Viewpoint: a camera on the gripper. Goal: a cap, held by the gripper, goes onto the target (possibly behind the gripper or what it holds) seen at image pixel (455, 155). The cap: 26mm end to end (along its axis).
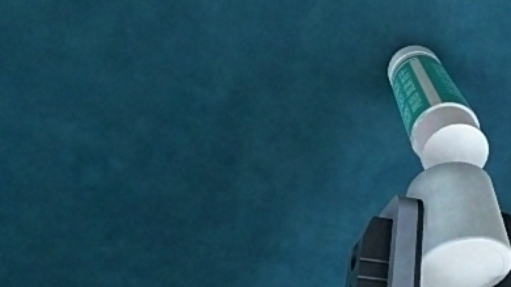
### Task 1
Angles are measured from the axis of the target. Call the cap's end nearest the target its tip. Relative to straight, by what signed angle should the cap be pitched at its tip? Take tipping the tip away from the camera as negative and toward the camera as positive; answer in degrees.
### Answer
-11°
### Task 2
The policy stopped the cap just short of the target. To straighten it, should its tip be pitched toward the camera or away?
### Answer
Its tip should be pitched away from the camera.
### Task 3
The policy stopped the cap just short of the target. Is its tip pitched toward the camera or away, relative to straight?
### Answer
Its tip is pitched toward the camera.
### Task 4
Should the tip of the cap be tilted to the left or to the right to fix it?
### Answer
The tip should be tilted to the left.
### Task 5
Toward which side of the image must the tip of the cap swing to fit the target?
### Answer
Left
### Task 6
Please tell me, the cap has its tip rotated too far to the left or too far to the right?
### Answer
Too far to the right.
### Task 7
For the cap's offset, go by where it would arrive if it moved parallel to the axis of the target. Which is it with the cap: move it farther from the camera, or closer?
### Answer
Move it closer to the camera, 1.7 mm.
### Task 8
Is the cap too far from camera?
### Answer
Yes
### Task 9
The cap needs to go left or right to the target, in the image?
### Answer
Right
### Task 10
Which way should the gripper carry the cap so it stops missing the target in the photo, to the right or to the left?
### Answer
It should carry it to the right.
